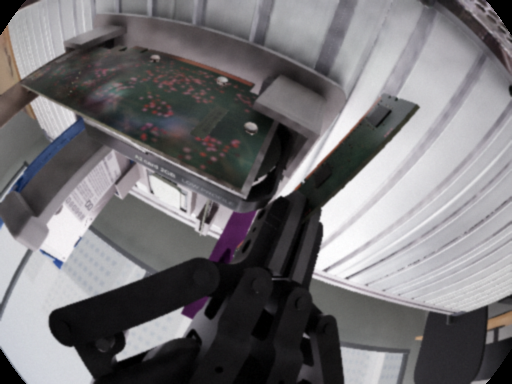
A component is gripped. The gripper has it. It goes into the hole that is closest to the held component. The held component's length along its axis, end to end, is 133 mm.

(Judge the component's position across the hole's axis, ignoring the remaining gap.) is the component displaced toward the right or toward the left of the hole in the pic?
toward the right

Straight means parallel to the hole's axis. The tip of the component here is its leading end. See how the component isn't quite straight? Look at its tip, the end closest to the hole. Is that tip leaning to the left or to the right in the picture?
Left

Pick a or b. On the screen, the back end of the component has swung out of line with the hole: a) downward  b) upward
b

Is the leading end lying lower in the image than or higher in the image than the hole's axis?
lower
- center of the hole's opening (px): (221, 267)
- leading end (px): (231, 265)
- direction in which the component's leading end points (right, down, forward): [-0.55, 0.65, 0.53]
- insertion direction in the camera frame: [-0.31, 0.52, 0.79]

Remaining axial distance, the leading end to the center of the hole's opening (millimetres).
Hard to tell from nearly end-on: about 20 to 37 mm. A look from the side would settle it.
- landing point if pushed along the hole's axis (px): (224, 271)
